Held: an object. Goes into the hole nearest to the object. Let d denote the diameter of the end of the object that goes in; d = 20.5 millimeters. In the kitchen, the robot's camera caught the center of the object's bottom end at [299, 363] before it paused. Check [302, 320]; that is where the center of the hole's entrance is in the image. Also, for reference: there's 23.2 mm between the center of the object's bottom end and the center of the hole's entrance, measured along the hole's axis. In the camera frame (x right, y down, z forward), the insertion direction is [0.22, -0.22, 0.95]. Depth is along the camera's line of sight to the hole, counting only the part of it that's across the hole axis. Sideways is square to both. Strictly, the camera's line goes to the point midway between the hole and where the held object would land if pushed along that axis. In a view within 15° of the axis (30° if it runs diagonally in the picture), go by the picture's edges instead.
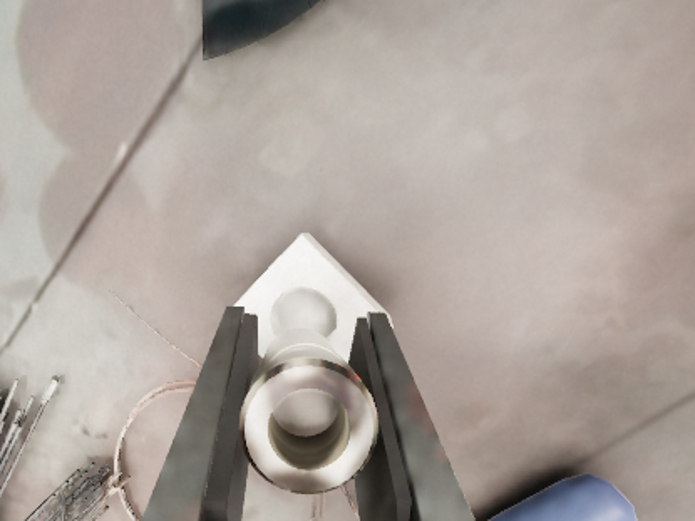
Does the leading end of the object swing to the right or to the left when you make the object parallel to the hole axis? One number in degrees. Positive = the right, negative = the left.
6

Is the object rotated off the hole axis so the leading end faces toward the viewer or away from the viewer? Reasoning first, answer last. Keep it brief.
Leading end at [299, 363]
30 mm back along its center line: [305, 398]
If it were straight, that would be at [272, 420]
The difference has a component of 33.3 px toward the viewer
At about 4.49 px/mm, that's 33.3 / 4.49 = 7.4 mm
Its back end leans asin(7.4 / 30) = 14° that way, so its leading end points away from the viewer
Final answer: Away

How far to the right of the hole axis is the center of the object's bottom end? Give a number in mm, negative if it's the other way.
5.8

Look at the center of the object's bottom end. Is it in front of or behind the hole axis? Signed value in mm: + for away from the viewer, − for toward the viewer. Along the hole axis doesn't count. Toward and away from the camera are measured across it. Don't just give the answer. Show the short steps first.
Leading end at [299, 363], hole at [302, 320]
Gap along the axis ≈ 23.2 mm
Pushed straight in, it lands at [311, 338]
Its miss has a component of 11.5 px away from the viewer
Scale that way ≈ 2.74 px/mm
Offset = 11.5 / 2.74 = 4.2 mm
Final answer: 4.2

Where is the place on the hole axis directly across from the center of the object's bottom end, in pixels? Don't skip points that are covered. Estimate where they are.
[288, 341]
